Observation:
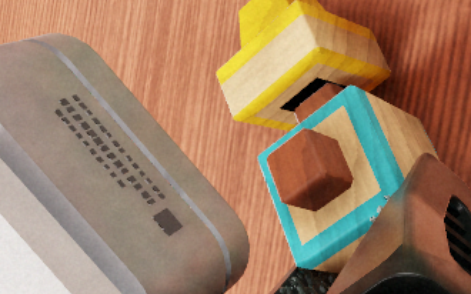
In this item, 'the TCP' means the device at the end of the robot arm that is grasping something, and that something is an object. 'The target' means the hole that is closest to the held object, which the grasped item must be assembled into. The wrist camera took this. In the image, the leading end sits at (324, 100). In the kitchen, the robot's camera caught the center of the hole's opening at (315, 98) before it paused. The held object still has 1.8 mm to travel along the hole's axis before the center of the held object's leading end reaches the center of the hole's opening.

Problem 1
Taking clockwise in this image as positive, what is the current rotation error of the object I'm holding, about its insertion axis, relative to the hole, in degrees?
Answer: +5°
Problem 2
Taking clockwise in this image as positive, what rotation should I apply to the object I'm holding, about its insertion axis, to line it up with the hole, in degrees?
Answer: -5°
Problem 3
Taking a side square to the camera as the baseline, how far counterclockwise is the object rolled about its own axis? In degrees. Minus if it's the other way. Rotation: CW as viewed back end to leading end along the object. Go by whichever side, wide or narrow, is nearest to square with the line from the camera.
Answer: 26
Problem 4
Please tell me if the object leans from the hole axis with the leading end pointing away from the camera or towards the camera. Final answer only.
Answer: away
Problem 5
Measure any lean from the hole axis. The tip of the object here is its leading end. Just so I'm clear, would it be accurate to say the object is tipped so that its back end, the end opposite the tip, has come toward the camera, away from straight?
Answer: Yes
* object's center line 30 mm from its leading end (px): (366, 198)
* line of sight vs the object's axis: 58 deg
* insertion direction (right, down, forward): [-0.38, -0.86, 0.34]
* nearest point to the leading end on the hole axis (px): (317, 103)
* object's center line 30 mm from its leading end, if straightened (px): (368, 201)
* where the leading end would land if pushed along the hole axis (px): (322, 94)
